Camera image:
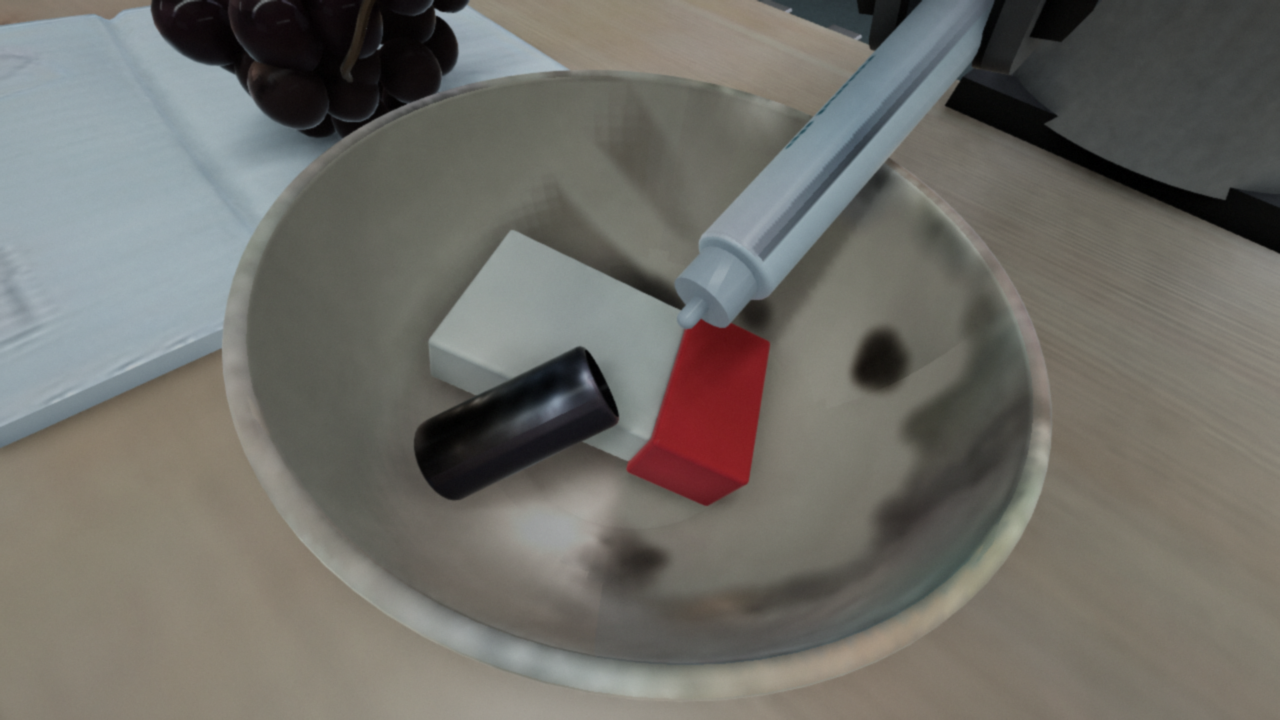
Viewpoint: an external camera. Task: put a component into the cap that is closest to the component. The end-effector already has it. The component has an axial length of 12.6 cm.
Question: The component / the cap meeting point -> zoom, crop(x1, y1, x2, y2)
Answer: crop(480, 130, 950, 600)
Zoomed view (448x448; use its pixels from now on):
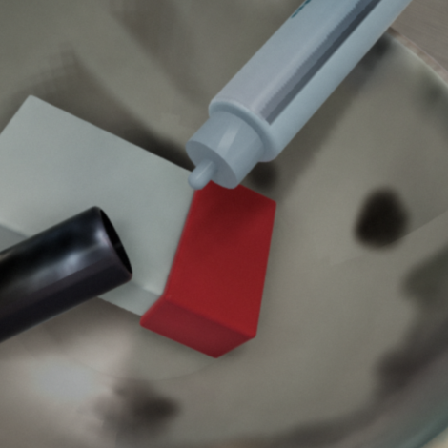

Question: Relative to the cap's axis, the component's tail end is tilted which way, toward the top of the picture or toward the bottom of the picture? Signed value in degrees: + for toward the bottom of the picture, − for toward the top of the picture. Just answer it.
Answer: -21

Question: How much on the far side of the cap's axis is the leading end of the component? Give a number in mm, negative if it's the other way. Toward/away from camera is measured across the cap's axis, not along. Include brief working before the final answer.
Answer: Leading end at (191, 187), cap at (116, 241)
Gap along the axis ≈ 15.9 mm
Pushed straight in, it lands at (106, 228)
Its miss has a component of 3.0 px to the near side
Scale that way ≈ 0.73 px/mm
Offset = 3.0 / 0.73 = 4.1 mm
Final answer: -4.1

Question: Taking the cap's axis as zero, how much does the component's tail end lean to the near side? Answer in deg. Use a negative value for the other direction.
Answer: -14
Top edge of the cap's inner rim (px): (100, 208)
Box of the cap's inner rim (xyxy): [99, 209, 131, 273]
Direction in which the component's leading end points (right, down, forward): [-0.66, 0.73, -0.19]
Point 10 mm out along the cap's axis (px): (166, 216)
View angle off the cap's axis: 83°
